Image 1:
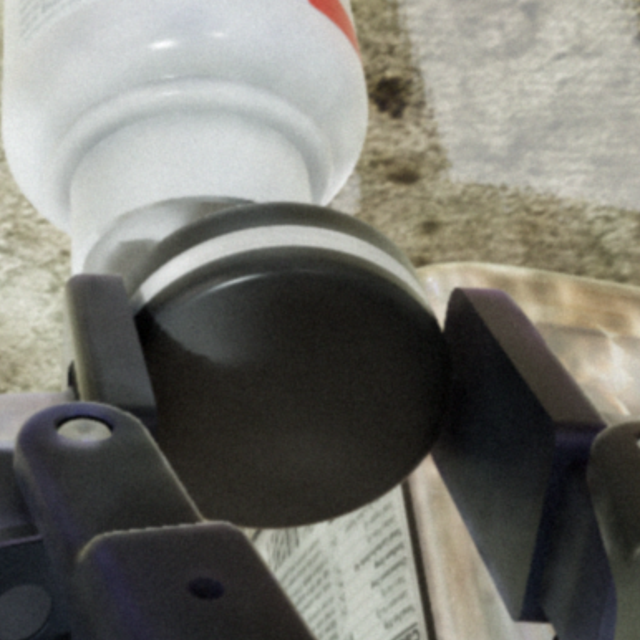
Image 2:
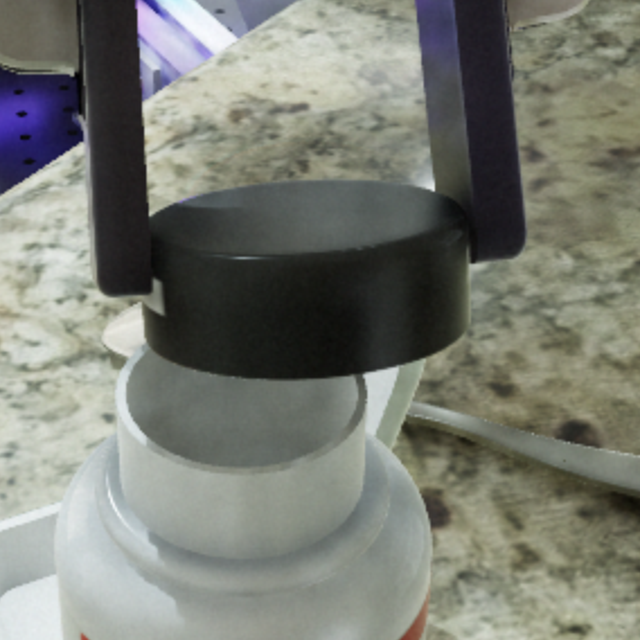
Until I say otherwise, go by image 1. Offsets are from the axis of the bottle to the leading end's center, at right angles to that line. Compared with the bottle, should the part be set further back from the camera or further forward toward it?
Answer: Further forward
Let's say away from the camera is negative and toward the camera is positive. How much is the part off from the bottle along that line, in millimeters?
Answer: -2 mm
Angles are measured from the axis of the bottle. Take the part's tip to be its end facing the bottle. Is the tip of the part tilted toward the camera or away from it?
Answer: away
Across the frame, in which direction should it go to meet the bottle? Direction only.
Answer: left
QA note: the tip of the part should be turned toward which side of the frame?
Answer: Right
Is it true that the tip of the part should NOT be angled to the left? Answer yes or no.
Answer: yes
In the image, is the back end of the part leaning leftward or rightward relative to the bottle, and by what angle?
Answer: Rightward, 3°
